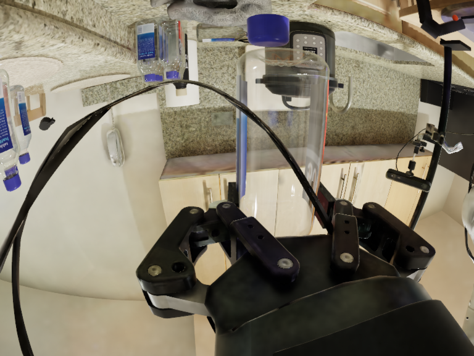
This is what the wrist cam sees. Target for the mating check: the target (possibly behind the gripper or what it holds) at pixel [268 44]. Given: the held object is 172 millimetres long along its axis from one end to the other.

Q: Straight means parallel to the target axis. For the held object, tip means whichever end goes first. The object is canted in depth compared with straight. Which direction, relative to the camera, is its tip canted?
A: Away from the camera

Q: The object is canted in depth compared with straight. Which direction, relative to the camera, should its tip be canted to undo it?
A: Toward the camera

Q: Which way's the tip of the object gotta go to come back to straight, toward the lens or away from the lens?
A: Toward

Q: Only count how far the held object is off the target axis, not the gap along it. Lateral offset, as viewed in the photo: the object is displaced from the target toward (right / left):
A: Right

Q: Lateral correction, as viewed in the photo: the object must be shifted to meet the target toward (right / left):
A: Left
